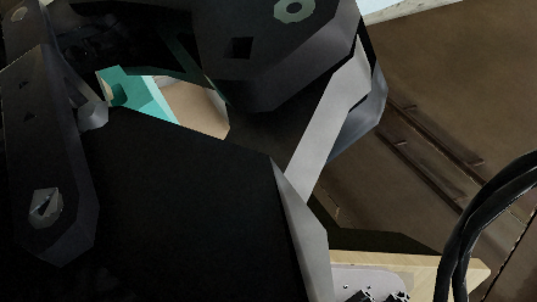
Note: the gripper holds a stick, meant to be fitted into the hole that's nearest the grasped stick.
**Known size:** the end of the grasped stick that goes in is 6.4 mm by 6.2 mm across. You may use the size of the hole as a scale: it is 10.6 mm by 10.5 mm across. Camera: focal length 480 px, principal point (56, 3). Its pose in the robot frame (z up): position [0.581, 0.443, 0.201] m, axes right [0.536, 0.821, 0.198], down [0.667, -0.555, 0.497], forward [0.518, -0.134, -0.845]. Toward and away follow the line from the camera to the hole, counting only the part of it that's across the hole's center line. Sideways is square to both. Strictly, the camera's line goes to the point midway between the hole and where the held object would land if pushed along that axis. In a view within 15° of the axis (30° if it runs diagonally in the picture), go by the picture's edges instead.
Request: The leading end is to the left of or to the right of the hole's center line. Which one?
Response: Left
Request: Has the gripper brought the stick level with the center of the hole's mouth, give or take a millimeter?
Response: Yes
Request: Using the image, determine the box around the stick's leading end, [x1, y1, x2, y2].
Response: [96, 86, 114, 107]
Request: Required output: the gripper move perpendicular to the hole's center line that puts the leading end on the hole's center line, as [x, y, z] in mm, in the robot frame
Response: [0.0, 1.7, 1.7]
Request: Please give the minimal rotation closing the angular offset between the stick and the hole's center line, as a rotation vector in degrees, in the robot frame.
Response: [0, -2, -3]
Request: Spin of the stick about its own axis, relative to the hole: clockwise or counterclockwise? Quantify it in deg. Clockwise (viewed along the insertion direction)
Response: Clockwise, 6°
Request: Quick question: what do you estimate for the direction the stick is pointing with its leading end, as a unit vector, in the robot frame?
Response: [1.00, 0.05, -0.03]
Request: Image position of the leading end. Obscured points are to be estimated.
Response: (105, 96)
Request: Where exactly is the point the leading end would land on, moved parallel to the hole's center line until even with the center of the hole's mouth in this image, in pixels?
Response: (106, 97)
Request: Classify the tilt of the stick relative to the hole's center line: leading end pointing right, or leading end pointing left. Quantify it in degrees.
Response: Right, 3°
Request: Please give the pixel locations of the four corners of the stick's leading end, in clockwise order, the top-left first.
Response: (96, 94), (110, 86), (114, 98), (100, 107)
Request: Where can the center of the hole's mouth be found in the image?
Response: (112, 98)
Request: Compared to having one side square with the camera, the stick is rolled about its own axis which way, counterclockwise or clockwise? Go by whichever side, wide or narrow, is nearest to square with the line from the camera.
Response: Clockwise
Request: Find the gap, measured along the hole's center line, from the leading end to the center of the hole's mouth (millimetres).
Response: 0.8 mm
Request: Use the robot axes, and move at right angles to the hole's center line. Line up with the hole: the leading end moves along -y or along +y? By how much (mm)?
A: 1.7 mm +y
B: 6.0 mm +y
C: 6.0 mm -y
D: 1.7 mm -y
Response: A
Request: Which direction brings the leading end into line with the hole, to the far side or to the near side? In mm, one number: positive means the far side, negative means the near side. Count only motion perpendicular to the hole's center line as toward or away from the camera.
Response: -2.0
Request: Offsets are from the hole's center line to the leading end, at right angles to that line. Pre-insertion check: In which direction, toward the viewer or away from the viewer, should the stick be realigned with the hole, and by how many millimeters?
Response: Toward the viewer, 2.0 mm
